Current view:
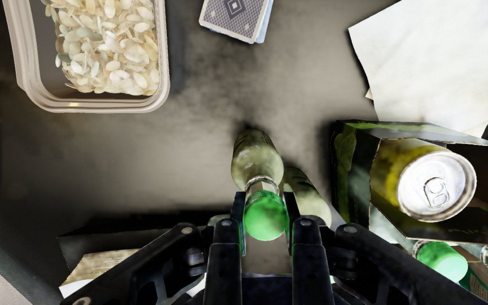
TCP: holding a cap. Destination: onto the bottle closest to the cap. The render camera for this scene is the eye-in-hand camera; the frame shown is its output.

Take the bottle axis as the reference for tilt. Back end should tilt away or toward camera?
away
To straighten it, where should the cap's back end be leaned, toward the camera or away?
It should be leaned away from the camera.
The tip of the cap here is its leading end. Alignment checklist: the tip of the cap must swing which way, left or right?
left
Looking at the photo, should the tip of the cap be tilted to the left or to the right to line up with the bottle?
To the left.
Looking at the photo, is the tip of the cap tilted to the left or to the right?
To the right.
